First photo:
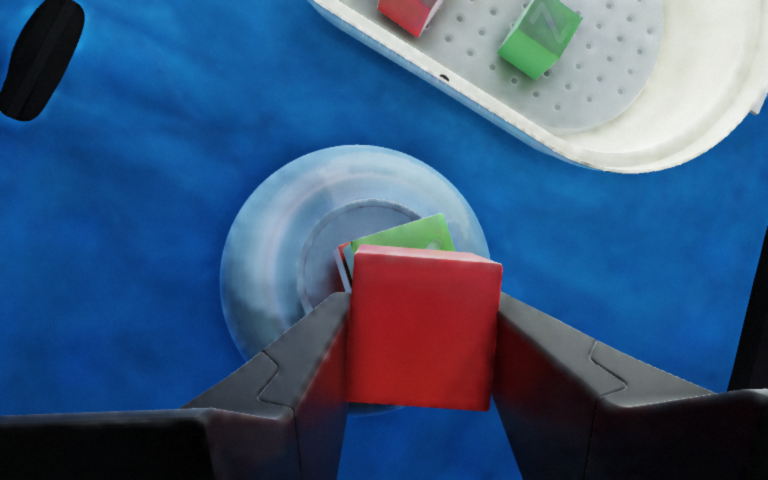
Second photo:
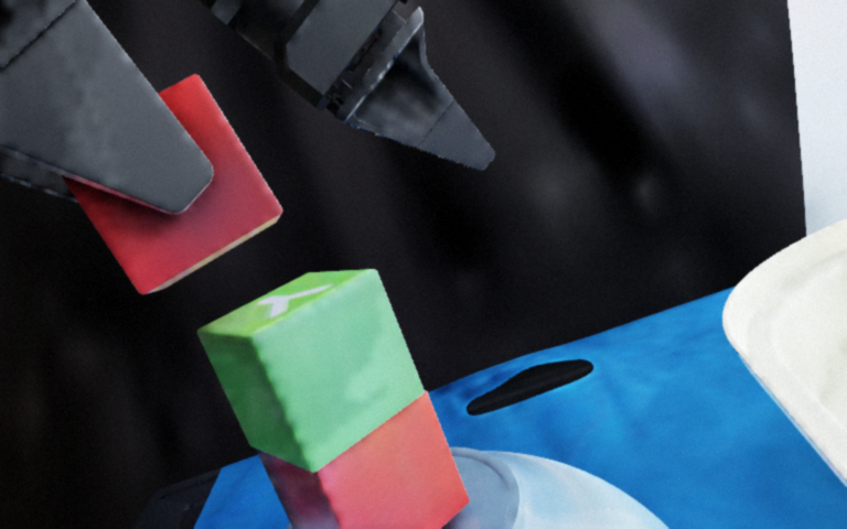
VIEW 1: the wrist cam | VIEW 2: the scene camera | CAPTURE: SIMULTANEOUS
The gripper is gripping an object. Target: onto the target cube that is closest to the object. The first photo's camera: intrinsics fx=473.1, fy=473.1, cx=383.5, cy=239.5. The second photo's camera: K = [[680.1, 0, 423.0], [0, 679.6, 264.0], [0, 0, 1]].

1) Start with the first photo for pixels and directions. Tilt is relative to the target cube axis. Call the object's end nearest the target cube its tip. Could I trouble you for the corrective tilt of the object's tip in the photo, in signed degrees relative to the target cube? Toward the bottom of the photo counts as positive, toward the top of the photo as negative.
+8°
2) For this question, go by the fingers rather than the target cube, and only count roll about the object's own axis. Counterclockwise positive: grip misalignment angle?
-6°
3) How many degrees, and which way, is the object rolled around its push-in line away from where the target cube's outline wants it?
22° clockwise.
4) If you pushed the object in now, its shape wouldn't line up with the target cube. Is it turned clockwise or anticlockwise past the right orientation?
It's turned clockwise past it.
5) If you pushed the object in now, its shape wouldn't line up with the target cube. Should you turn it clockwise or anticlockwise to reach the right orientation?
Turn it anticlockwise.
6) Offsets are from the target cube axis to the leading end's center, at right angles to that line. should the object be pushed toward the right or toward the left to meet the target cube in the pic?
toward the right
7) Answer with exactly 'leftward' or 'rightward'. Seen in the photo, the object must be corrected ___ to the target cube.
rightward
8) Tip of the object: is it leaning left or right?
Right.
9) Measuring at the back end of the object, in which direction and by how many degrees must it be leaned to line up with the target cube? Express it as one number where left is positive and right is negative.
-8°
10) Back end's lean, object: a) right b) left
b
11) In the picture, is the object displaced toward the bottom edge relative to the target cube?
Yes
